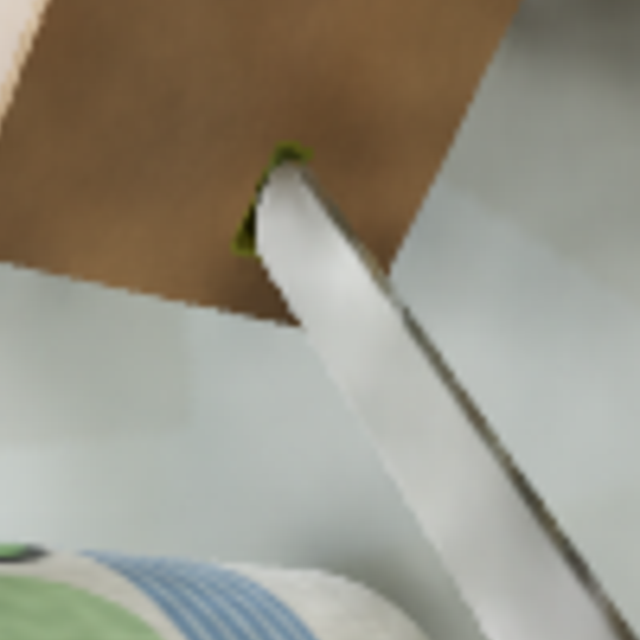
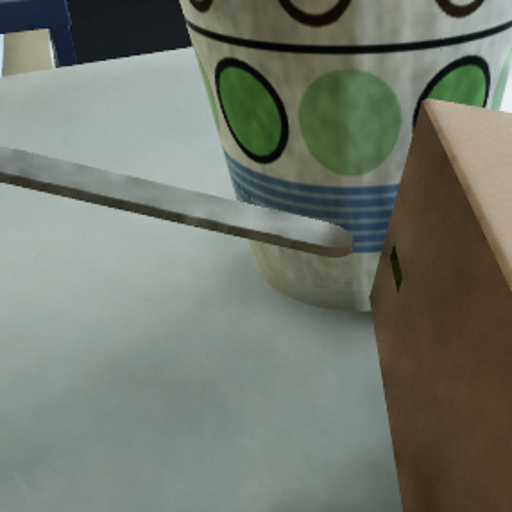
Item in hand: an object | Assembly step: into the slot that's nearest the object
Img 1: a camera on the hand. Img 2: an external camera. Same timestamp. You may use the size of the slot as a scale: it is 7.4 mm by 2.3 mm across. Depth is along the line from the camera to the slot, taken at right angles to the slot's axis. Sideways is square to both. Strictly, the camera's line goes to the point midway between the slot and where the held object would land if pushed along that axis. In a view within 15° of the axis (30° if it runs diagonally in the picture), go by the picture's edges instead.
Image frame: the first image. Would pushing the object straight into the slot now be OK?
Not yet. Tilt the object's rear end 5° to the right, pivoting on its leading end. Twist it 5° clockwise, as seen from its rear end. Move the object 5 mm further from the camera. Then push it straight in.
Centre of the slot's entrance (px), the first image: (270, 200)
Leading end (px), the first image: (271, 191)
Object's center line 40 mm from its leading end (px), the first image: (548, 620)
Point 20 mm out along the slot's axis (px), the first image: (407, 350)
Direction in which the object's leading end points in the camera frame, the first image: [-0.47, -0.59, 0.66]
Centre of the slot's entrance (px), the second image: (396, 267)
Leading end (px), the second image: (352, 245)
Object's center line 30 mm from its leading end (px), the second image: (80, 181)
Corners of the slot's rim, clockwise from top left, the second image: (394, 242), (402, 278), (397, 294), (389, 258)
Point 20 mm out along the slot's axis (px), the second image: (228, 246)
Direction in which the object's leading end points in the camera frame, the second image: [0.96, 0.23, 0.13]
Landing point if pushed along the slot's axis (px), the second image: (407, 252)
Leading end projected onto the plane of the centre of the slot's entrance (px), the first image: (232, 148)
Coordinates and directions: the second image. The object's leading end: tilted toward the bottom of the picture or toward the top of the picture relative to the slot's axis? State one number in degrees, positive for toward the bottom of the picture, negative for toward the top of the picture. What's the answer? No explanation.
6
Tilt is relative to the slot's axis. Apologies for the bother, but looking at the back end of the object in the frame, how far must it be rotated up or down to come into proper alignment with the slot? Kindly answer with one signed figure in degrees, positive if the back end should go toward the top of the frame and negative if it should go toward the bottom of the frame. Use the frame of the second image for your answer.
-6°
